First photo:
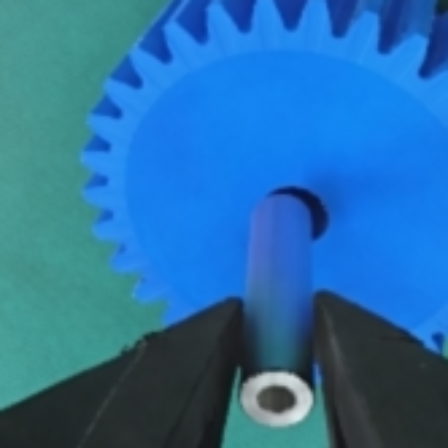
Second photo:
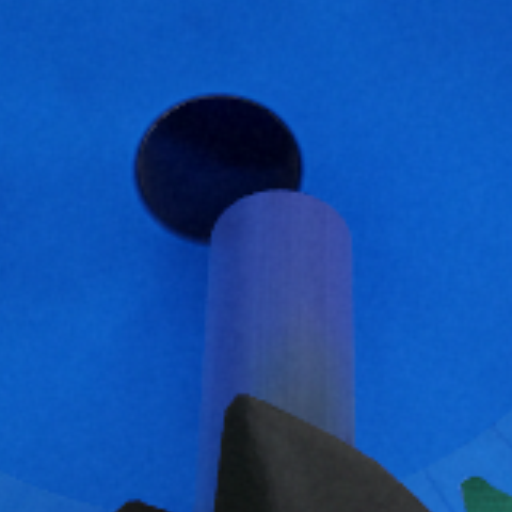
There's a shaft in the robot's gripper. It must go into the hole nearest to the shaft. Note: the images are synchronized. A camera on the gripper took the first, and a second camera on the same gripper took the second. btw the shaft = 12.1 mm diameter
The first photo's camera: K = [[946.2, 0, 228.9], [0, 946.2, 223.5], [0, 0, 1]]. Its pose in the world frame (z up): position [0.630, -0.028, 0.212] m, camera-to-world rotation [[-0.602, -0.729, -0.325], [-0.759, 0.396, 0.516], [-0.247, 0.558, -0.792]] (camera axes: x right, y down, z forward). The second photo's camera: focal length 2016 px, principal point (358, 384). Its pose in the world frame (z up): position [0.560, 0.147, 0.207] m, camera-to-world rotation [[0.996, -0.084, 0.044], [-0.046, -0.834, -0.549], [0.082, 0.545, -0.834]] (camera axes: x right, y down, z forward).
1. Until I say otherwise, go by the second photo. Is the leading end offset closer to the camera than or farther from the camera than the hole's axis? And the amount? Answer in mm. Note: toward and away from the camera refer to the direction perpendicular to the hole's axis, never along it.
farther, 2.5 mm

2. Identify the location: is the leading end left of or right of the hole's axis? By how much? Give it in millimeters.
right, 4.9 mm

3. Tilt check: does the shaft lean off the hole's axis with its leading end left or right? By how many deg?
right, 4.3°

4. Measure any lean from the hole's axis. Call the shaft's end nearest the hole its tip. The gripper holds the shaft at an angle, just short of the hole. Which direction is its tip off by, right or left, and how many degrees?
Right, 4.3 degrees

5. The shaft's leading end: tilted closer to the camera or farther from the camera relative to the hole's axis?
closer

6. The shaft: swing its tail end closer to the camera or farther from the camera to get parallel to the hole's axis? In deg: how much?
closer, 10.4°
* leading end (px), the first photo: (281, 218)
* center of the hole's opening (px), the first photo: (294, 216)
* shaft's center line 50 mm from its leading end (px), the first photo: (276, 385)
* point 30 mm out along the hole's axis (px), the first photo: (263, 303)
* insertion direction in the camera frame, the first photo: [0.25, -0.56, 0.79]
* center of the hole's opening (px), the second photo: (218, 171)
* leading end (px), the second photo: (281, 243)
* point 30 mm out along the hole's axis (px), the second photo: (228, 352)
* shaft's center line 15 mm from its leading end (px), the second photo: (278, 362)
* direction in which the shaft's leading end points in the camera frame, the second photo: [-0.01, -0.69, 0.72]
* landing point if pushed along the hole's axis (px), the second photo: (276, 192)
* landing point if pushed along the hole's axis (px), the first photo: (290, 194)
